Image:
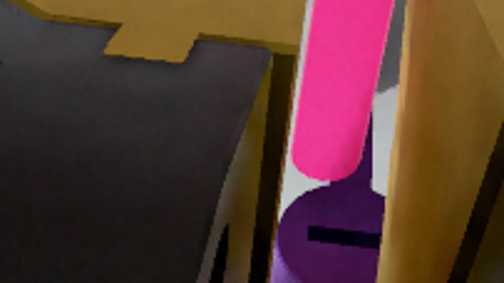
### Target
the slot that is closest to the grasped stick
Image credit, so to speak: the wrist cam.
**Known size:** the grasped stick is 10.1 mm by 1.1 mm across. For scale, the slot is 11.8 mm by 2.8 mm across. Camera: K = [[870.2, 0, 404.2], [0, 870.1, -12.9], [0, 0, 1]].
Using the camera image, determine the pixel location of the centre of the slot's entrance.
(347, 237)

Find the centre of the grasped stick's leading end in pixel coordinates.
(321, 178)

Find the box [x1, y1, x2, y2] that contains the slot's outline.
[306, 225, 387, 250]

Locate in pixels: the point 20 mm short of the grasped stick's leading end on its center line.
(340, 73)

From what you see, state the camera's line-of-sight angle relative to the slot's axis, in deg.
39

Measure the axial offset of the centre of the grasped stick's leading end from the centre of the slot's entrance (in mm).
6.9

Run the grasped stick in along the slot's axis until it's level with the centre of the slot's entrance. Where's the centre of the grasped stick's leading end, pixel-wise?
(315, 209)

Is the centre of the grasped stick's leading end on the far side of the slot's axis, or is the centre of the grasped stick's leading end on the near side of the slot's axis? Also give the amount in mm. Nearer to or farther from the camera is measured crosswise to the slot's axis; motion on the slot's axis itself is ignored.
4.0 mm to the far side

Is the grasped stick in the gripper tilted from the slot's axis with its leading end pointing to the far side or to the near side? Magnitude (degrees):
2° to the near side

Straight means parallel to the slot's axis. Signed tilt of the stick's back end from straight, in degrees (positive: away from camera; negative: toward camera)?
+2°

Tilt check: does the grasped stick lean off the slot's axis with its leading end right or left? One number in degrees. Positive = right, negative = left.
0
